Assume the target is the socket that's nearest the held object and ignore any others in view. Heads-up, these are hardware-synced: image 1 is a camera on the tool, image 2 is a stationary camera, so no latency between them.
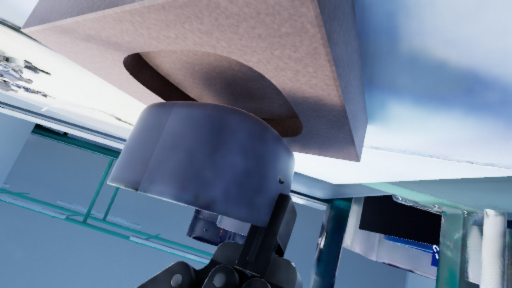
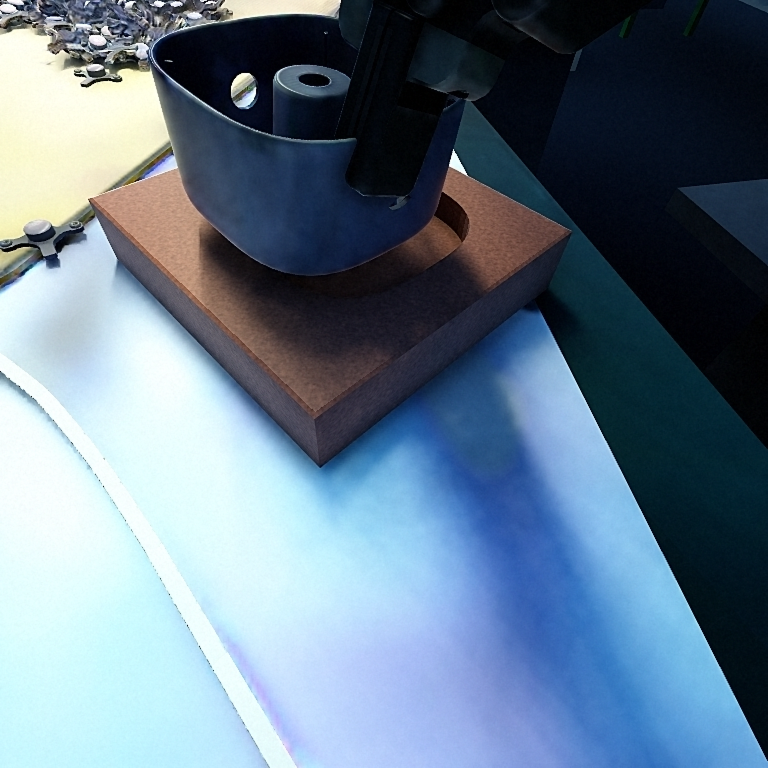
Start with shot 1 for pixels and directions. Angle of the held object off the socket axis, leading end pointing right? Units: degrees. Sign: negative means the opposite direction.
-1
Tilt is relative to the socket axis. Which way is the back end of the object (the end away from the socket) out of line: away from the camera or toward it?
Toward it
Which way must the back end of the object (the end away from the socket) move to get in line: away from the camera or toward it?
Away from the camera
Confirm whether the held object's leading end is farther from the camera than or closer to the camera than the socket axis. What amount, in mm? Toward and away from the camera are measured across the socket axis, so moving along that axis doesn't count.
farther, 13.0 mm
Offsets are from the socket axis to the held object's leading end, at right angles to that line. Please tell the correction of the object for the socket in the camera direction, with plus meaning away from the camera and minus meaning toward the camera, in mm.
-13.0 mm
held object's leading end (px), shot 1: x=224, y=133
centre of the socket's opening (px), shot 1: x=218, y=103
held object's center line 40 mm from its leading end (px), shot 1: x=202, y=202
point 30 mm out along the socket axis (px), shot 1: x=199, y=157
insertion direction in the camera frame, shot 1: [0.28, -0.93, 0.24]
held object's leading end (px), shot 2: x=314, y=201
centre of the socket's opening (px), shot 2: x=349, y=215
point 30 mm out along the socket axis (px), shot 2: x=348, y=137
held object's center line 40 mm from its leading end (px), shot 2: x=314, y=79
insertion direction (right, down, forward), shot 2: [-0.06, 0.61, 0.79]
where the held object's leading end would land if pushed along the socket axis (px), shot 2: x=316, y=227
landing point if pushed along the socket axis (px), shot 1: x=230, y=116
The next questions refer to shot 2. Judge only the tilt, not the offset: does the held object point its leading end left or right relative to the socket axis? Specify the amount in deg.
left, 4°
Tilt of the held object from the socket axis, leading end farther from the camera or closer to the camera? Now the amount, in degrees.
farther, 1°
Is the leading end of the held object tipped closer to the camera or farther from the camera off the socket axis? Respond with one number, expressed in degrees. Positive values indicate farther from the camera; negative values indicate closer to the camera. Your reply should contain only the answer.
1
